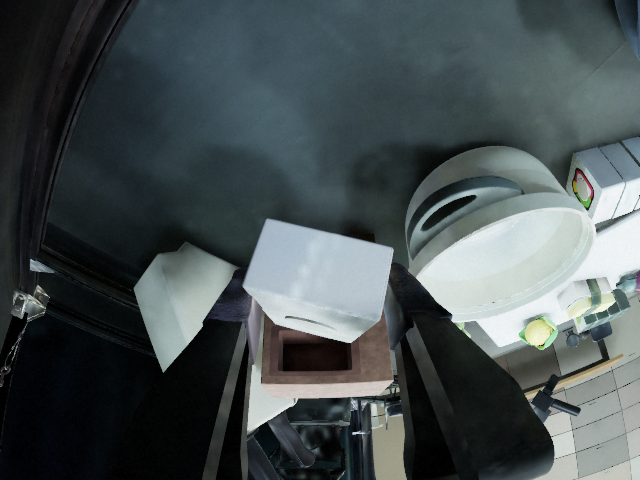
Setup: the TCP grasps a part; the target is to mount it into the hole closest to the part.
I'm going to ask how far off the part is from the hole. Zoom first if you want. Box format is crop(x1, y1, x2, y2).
crop(160, 120, 470, 430)
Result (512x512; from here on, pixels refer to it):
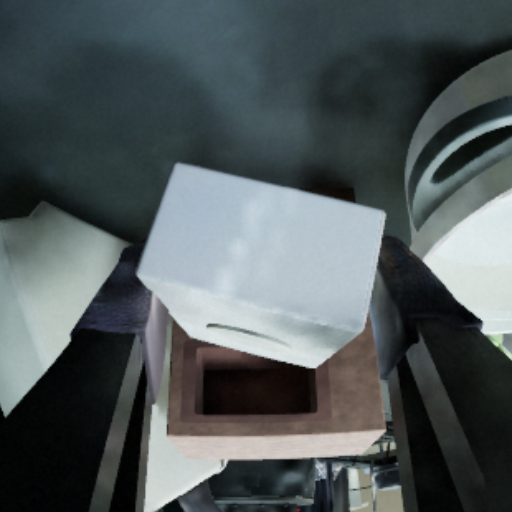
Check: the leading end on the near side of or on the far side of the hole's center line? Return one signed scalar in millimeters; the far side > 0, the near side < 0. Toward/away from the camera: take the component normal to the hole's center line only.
9.2
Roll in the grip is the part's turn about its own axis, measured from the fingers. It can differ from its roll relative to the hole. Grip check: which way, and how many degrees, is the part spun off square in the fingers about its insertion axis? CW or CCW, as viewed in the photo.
CW 15°
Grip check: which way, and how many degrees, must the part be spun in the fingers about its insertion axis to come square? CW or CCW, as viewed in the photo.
CCW 15°
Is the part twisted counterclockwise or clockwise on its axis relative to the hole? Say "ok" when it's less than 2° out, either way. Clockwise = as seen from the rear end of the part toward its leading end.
clockwise
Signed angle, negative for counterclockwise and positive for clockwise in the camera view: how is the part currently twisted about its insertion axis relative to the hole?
15°
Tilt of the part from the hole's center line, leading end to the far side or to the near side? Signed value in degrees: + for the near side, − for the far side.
-14
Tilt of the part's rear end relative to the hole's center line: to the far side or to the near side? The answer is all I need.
near side
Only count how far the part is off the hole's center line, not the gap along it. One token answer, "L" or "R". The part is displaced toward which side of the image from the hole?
R
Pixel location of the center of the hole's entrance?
(255, 380)
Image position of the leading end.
(261, 318)
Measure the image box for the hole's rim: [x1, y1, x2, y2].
[194, 345, 317, 415]
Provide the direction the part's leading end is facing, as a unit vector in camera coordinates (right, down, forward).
[-0.01, 0.39, 0.92]
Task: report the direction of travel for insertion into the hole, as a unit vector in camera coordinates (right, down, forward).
[0.00, 0.61, 0.79]
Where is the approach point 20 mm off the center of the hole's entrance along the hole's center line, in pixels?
(254, 360)
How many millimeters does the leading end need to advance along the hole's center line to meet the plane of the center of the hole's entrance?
31.8 mm
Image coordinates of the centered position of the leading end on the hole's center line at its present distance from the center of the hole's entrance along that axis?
(254, 347)
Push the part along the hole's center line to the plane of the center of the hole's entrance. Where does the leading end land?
(261, 355)
